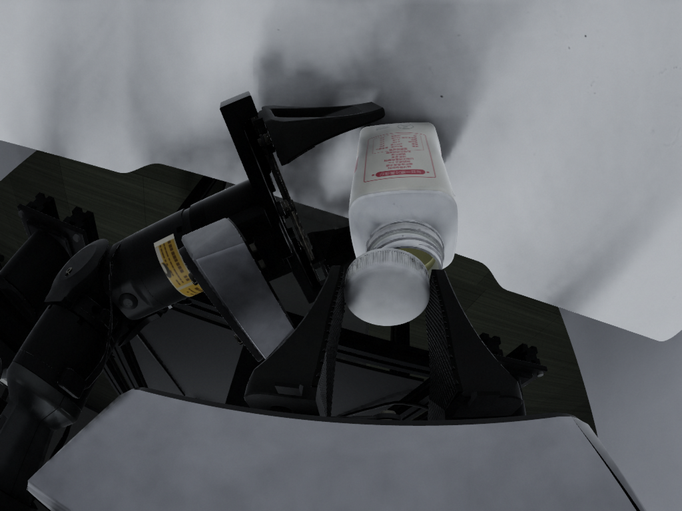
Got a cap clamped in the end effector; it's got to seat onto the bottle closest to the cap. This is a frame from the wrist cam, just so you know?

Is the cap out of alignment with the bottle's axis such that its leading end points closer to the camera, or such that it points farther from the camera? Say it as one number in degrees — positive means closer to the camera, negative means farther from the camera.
-6
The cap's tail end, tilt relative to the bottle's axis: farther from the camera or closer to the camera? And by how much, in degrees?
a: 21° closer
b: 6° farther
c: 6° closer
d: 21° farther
c
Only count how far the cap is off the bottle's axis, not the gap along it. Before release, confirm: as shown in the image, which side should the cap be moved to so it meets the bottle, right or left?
Right
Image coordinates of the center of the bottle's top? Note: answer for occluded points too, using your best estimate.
(405, 273)
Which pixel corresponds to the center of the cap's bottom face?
(387, 281)
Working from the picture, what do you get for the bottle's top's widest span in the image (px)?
73 px
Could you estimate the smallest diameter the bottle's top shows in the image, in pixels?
51 px
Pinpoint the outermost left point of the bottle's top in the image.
(368, 273)
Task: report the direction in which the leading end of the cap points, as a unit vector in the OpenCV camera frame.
[0.11, -0.60, 0.79]
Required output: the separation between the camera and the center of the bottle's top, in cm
16.7 cm
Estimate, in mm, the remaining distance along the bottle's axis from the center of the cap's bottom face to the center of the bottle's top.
5 mm
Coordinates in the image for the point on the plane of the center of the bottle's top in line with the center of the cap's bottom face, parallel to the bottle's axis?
(387, 273)
